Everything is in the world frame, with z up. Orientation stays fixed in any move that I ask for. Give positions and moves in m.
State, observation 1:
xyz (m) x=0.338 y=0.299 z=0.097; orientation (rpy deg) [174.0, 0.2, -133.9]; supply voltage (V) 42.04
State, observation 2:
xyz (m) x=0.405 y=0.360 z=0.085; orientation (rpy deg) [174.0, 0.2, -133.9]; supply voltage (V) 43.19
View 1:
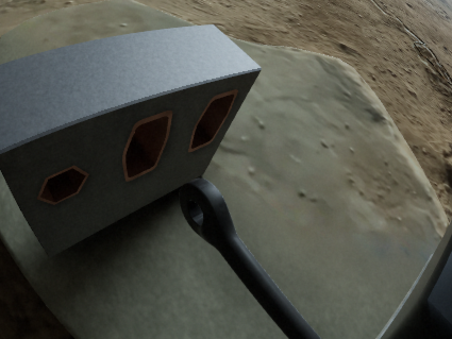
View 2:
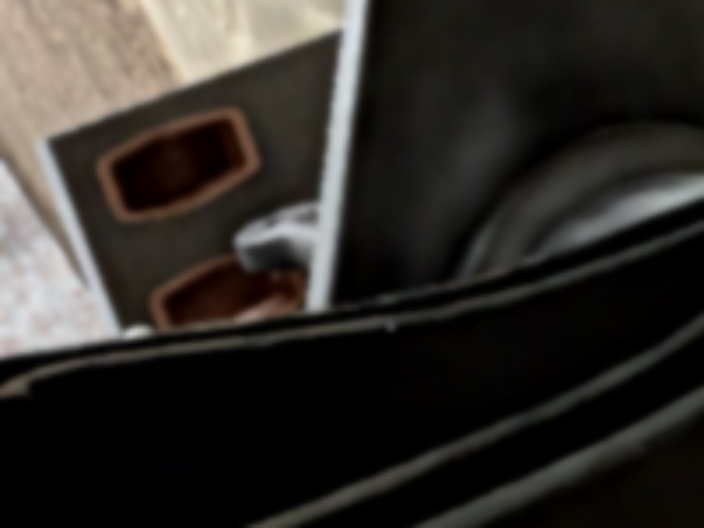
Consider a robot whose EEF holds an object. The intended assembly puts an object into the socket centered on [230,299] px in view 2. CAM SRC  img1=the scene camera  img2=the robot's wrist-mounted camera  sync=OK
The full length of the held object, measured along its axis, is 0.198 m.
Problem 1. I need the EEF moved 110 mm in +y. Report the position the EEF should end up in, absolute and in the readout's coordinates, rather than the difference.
x=0.405 y=0.470 z=0.085
